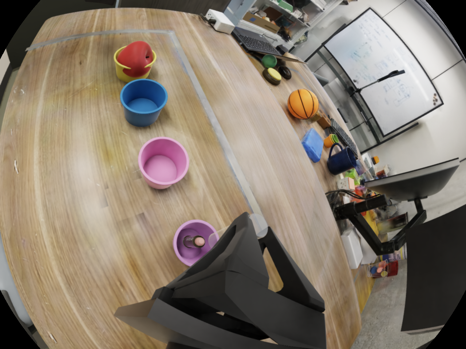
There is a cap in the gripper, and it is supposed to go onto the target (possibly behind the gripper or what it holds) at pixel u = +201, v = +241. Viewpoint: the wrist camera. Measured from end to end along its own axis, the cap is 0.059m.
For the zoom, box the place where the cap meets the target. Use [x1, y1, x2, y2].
[160, 180, 260, 280]
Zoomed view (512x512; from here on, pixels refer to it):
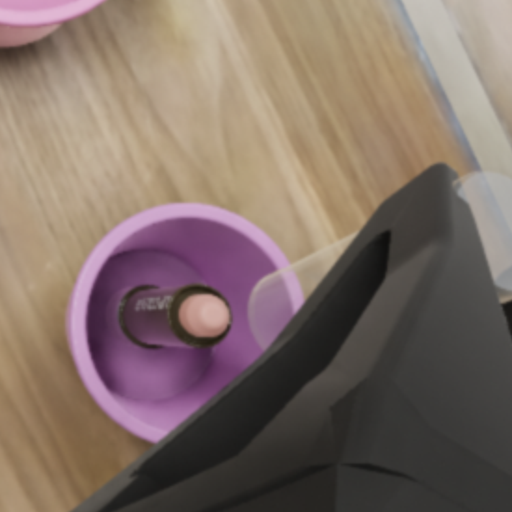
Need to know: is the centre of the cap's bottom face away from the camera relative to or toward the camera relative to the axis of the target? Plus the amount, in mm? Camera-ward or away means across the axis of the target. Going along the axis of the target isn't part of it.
away, 3.3 mm
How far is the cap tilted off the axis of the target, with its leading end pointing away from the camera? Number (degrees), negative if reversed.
-7
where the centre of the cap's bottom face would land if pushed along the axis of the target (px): [228, 320]
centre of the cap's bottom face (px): [294, 319]
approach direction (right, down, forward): [-0.49, 0.34, 0.80]
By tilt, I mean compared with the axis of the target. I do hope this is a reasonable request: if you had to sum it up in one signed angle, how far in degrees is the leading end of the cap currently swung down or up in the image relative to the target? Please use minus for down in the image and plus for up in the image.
-10°
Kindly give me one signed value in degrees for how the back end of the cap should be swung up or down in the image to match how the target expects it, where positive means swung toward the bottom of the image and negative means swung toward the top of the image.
+10°
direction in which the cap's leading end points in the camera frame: [-0.57, 0.48, 0.66]
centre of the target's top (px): [214, 315]
